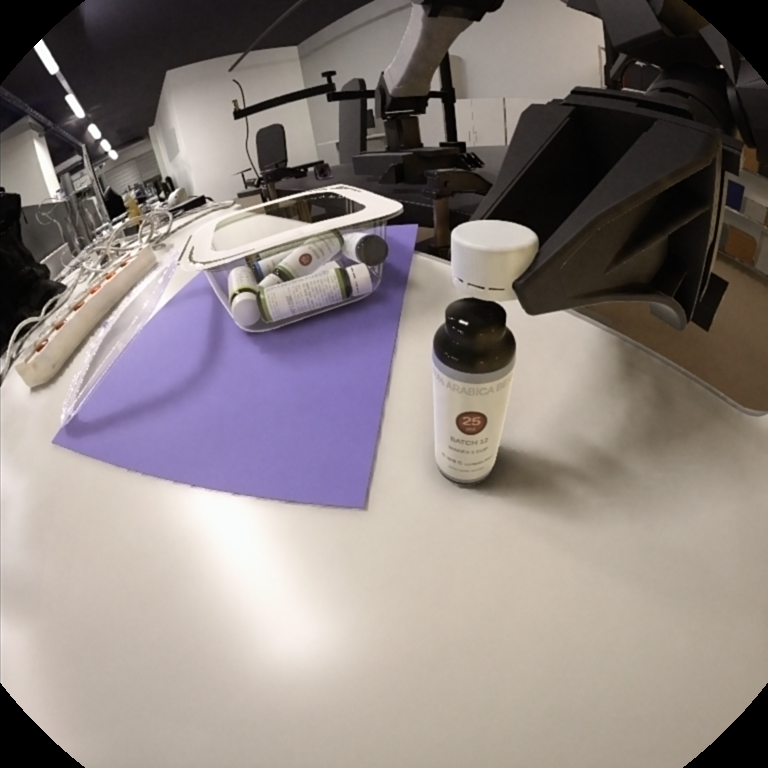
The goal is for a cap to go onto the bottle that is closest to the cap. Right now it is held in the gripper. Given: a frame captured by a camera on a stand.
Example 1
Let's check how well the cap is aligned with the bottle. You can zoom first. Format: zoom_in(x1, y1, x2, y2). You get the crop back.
zoom_in(440, 210, 590, 360)
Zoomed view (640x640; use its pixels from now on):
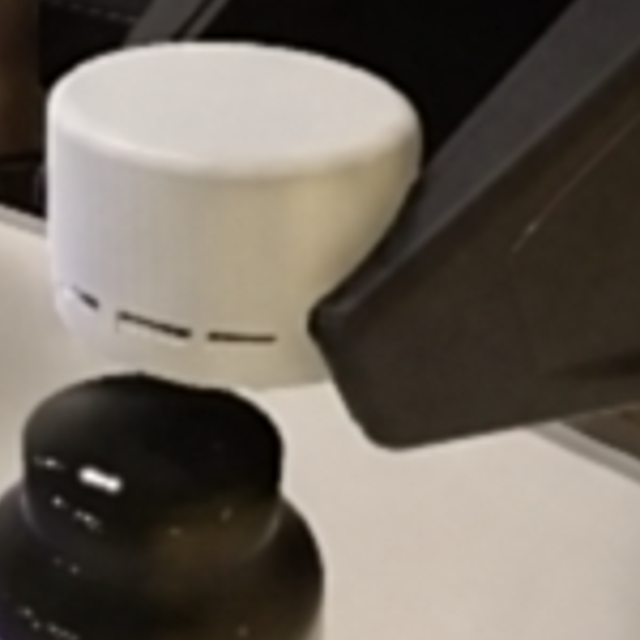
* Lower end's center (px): (227, 303)
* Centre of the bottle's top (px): (153, 437)
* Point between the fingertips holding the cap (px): (194, 309)
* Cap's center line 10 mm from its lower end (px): (232, 150)
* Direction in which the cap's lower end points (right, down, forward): [0.14, 0.71, 0.69]
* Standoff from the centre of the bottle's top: 7.0 mm
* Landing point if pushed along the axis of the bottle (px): (222, 402)
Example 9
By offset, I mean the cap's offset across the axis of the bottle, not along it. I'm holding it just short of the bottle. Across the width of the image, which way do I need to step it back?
To the left.
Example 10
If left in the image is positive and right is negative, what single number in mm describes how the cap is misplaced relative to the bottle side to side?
-4.1 mm
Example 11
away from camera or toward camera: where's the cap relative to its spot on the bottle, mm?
away from camera, 4.8 mm
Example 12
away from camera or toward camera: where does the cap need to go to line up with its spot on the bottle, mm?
toward camera, 4.8 mm
